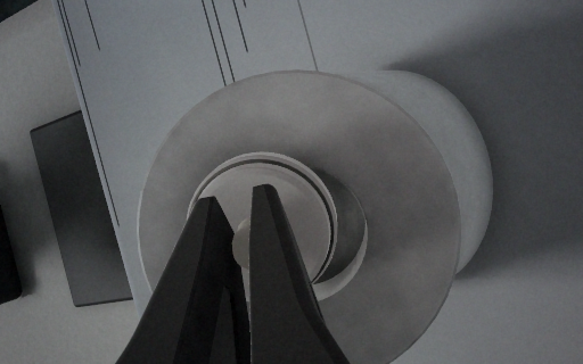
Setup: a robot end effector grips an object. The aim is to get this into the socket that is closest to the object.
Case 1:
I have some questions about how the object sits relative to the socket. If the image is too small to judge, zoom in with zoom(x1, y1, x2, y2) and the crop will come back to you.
zoom(100, 14, 450, 364)
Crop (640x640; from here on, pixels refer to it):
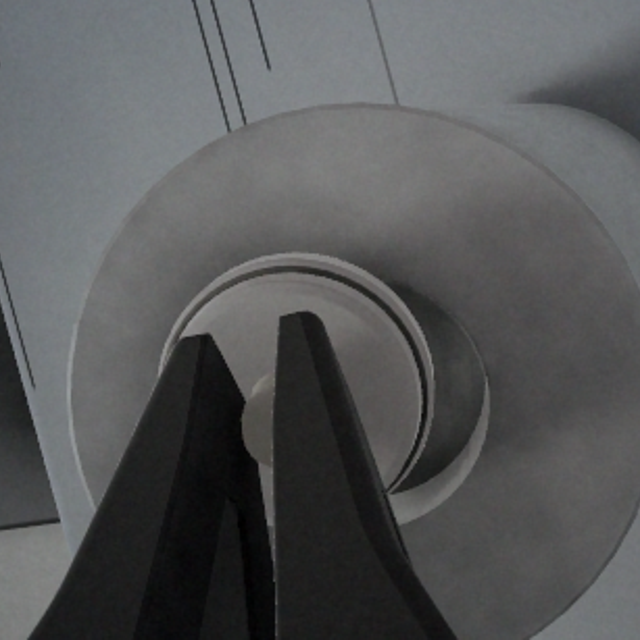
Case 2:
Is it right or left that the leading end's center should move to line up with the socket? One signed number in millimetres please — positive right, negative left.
+6.0
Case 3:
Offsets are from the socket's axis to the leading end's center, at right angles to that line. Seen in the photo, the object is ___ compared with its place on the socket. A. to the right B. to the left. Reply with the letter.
B
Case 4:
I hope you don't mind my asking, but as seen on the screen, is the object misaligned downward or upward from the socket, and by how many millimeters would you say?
Upward, 3.7 mm
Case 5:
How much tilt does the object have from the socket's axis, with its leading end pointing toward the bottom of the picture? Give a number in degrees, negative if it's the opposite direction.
-4
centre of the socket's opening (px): (358, 404)
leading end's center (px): (299, 384)
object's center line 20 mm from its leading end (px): (276, 437)
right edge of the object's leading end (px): (434, 386)
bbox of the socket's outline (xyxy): [228, 274, 489, 530]
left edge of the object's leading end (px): (166, 382)
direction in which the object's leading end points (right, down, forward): [0.07, -0.19, 0.98]
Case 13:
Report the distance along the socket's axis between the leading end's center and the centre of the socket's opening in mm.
Hard to tell when looking along the axis: roughly 0 to 14 mm. A side view would settle it.
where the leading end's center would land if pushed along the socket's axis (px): (306, 372)
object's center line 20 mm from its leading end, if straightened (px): (274, 424)
